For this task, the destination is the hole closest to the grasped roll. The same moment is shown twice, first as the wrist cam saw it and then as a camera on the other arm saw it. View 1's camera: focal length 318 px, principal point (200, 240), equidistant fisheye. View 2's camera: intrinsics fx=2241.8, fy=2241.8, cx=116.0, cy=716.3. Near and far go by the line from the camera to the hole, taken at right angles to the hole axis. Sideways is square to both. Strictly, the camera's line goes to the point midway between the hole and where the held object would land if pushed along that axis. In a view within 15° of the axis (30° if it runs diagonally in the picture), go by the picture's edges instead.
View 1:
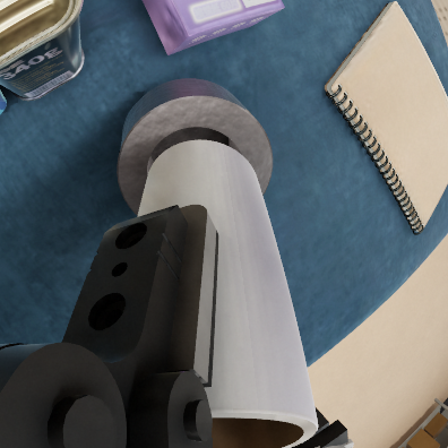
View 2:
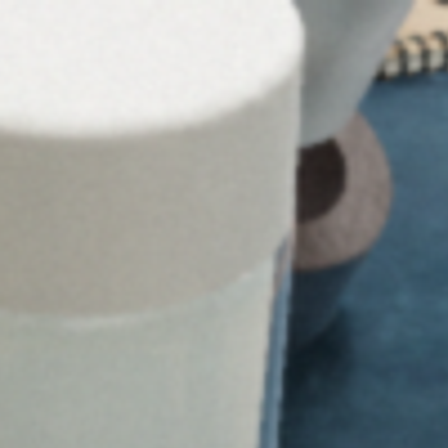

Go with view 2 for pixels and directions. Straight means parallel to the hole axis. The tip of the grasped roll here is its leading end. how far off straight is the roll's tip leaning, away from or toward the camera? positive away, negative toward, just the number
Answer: +7°

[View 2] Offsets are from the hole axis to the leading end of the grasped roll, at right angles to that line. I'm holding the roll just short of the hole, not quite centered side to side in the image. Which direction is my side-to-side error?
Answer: Leftward.
